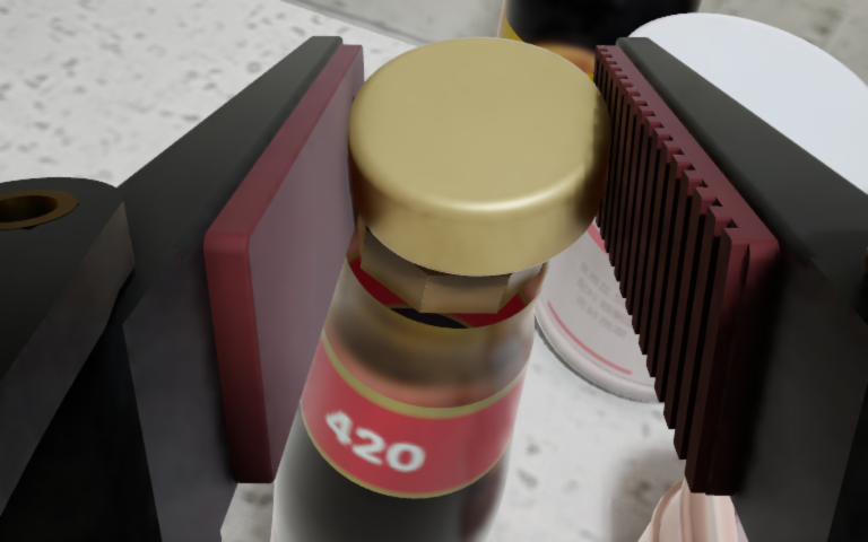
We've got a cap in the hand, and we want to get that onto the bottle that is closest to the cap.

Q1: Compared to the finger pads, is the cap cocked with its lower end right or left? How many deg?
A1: 0 degrees
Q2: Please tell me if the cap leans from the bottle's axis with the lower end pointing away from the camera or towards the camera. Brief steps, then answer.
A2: Lower end at [477, 180]
10 mm back along its center line: [478, 124]
If it were straight, that would be at [491, 125]
The difference has a component of 2.1 px towards the camera
At about 5.15 px/mm, that's 2.1 / 5.15 = 0.4 mm
Its upper end leans asin(0.4 / 10) = 2° that way, so its lower end points away from the camera
Answer: Away
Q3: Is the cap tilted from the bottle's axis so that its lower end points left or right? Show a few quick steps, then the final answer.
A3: Lower end at [477, 180]
10 mm back along its center line: [478, 124]
If it were straight, that would be at [491, 125]
The difference has a component of 13.2 px left
At about 7.93 px/mm, that's 13.2 / 7.93 = 1.7 mm
Its upper end leans asin(1.7 / 10) = 10° that way, so its lower end points right
Answer: Right
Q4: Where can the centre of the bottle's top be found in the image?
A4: [457, 202]
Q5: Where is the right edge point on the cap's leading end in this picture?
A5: [602, 197]
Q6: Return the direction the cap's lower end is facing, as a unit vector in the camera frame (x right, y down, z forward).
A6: [0.02, 0.63, 0.78]
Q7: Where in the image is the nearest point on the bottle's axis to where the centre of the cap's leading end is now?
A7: [463, 178]
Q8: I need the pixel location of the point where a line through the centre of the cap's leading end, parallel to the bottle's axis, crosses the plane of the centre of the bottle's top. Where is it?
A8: [470, 205]
